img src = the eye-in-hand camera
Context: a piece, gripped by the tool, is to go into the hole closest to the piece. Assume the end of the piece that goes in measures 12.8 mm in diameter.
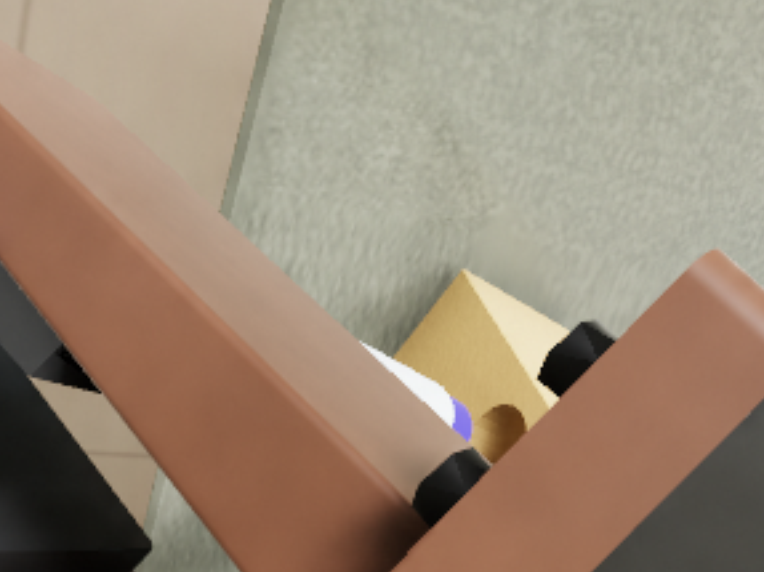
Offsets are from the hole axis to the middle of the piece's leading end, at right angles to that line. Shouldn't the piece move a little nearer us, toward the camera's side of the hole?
Yes

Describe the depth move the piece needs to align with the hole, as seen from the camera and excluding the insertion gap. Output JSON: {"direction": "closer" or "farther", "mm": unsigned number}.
{"direction": "closer", "mm": 2}

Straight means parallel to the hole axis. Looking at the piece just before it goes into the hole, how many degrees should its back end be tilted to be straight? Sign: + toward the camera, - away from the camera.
-24°

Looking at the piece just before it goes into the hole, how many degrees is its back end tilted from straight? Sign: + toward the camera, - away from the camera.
+24°
